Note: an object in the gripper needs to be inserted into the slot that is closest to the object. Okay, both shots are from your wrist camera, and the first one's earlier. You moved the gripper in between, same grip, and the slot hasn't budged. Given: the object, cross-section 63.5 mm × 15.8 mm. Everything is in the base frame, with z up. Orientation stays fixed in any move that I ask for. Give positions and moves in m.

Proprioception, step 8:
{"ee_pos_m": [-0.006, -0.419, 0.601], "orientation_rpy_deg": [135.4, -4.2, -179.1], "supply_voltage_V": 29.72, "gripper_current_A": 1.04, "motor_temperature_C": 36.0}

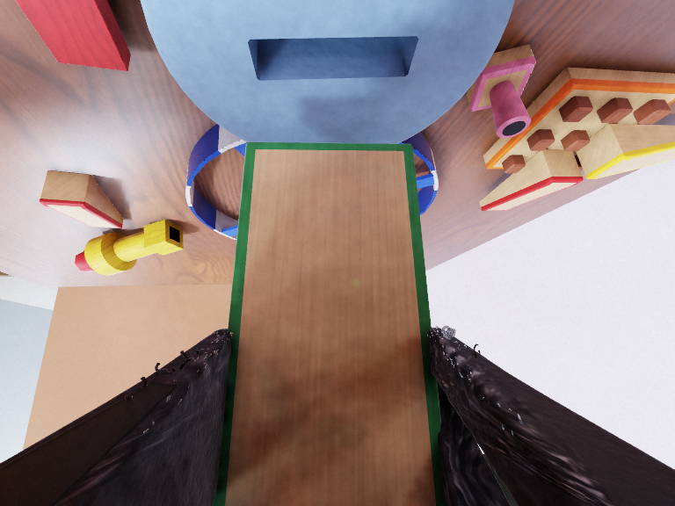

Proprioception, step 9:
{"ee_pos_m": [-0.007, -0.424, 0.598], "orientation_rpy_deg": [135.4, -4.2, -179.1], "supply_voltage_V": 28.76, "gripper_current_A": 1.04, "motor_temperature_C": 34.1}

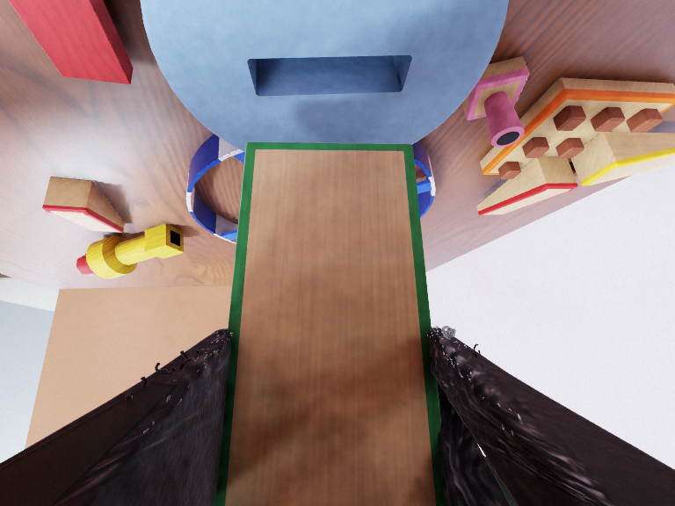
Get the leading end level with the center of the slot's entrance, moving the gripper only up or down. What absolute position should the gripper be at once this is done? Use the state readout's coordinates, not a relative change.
[-0.007, -0.424, 0.565]
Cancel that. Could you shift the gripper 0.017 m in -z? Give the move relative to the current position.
[0.000, 0.000, -0.017]
